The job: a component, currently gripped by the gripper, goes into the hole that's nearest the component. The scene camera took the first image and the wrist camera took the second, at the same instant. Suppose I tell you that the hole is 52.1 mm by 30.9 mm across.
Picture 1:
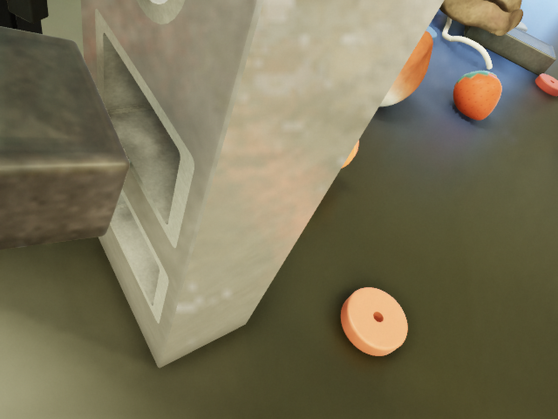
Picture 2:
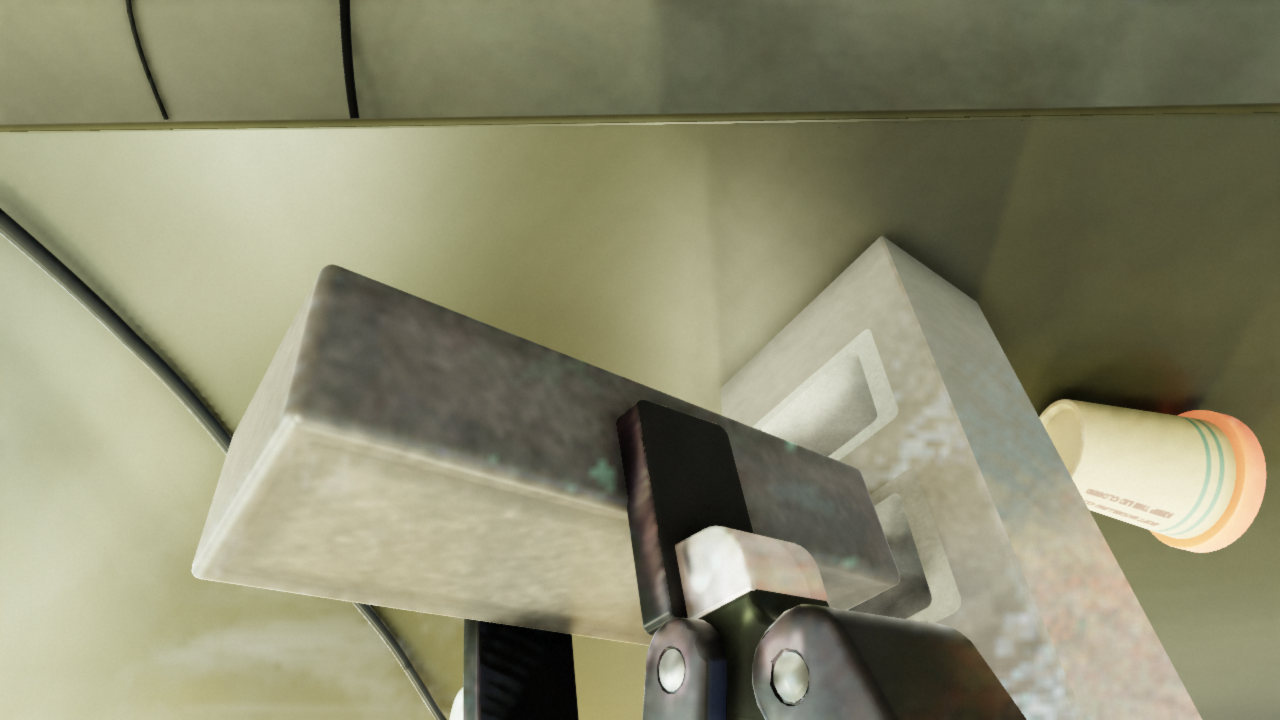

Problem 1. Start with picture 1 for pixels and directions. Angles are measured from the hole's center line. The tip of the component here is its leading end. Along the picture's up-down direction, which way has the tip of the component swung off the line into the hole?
Downward
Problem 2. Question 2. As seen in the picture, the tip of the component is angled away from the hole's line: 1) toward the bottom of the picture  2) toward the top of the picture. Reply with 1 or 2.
1
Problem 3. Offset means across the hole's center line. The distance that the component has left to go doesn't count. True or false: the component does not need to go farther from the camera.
True
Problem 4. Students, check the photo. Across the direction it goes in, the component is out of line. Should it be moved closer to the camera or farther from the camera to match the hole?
Closer
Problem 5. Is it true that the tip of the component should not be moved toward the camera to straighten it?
No
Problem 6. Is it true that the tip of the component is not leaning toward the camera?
Yes
